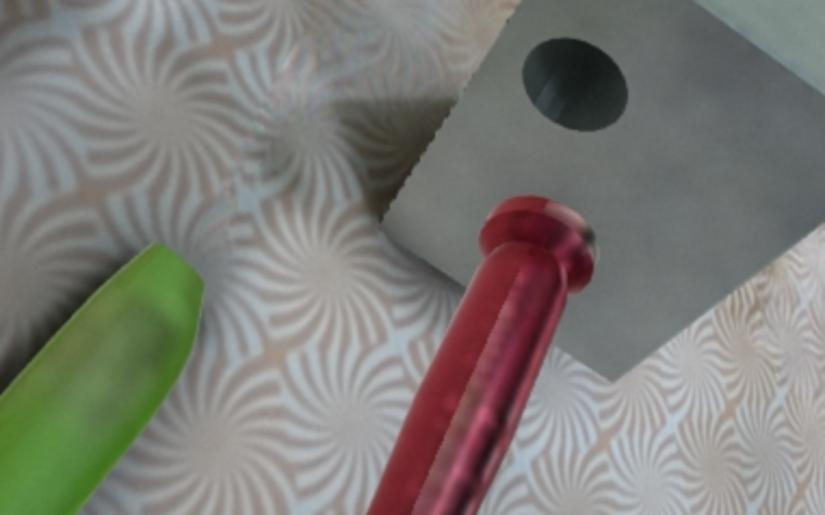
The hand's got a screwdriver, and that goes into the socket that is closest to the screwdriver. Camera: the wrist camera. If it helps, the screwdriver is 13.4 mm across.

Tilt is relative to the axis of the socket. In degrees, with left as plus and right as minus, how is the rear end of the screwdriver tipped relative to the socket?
-2°
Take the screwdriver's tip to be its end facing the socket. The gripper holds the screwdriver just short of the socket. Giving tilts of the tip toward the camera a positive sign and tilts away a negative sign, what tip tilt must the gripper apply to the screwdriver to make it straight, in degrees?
+3°
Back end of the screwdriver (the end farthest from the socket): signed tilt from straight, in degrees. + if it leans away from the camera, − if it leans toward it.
-3°
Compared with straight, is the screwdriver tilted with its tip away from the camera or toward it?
It's tilted with its tip away from the camera.
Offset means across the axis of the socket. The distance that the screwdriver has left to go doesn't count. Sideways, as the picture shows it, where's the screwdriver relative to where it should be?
Too far right
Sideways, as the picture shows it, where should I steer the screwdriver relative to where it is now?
Further left
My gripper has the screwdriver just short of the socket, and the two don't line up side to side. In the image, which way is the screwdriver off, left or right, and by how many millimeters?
Right, 5.5 mm
